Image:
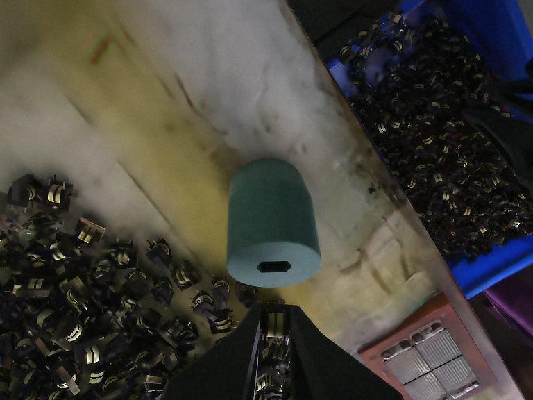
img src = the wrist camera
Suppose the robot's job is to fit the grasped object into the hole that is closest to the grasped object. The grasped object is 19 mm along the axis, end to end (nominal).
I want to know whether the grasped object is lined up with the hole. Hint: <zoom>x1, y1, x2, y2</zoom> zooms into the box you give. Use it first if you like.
<zoom>210, 220, 350, 360</zoom>
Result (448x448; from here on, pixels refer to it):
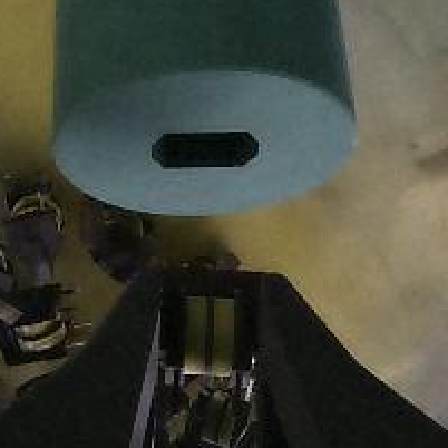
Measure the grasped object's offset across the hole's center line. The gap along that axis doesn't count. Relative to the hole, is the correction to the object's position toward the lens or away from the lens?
Toward the lens
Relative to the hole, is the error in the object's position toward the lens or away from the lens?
Away from the lens
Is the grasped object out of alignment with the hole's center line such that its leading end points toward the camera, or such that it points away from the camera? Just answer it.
Toward
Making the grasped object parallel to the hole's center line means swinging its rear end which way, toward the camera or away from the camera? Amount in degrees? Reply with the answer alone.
Toward, 4 degrees
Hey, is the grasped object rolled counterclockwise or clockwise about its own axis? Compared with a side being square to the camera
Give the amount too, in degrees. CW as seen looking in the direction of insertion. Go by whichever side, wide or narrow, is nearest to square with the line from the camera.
Clockwise, 2 degrees
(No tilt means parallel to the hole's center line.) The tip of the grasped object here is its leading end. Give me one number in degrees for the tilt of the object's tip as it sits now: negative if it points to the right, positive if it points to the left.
-5°
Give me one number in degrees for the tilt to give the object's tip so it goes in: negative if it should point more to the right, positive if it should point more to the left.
+5°
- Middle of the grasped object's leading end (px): [210, 272]
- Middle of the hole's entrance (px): [205, 150]
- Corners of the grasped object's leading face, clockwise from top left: [157, 265], [264, 271], [262, 279], [157, 273]
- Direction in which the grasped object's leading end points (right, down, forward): [0.05, -0.83, 0.56]
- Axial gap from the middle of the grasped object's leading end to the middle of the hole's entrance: 16.5 mm
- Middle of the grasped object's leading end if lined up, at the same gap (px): [211, 256]
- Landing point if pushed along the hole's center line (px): [204, 167]
